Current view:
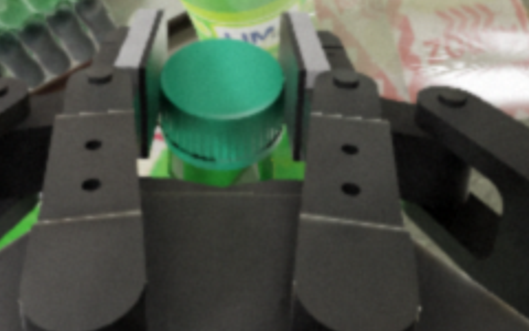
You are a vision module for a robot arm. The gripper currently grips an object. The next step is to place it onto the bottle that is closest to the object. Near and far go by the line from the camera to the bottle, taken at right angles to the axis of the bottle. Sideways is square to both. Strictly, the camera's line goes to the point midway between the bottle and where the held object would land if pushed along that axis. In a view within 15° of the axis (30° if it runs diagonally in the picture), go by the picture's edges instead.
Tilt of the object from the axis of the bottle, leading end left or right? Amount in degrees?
left, 18°

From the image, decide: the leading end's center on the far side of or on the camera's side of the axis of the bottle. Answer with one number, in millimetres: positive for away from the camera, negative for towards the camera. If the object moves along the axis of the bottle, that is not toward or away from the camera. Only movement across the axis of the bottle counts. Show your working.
Leading end at (221, 122), bottle at (209, 151)
Gap along the axis ≈ 18.7 mm
Pushed straight on, it lands at (234, 150)
Its miss has a component of 11.0 px towards the camera
Scale that way ≈ 3.29 px/mm
Offset = 11.0 / 3.29 = 3.3 mm
Answer: -3.3

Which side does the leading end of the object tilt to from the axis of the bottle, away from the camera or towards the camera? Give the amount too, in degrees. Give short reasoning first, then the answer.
Leading end at (221, 122)
10 mm back along its center line: (221, 93)
If it were straight, that would be at (213, 104)
The difference has a component of 7.9 px away from the camera
At about 3.59 px/mm, that's 7.9 / 3.59 = 2.2 mm
Its back end leans asin(2.2 / 10) = 13° that way, so its leading end points towards the camera
Answer: towards, 13°

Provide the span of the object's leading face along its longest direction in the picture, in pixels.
123 px

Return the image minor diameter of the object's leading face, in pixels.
89 px

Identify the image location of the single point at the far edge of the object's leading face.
(197, 84)

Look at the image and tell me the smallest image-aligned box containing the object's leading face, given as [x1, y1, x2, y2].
[160, 81, 283, 170]

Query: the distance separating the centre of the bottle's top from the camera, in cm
17.2 cm

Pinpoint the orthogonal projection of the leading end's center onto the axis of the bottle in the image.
(193, 123)
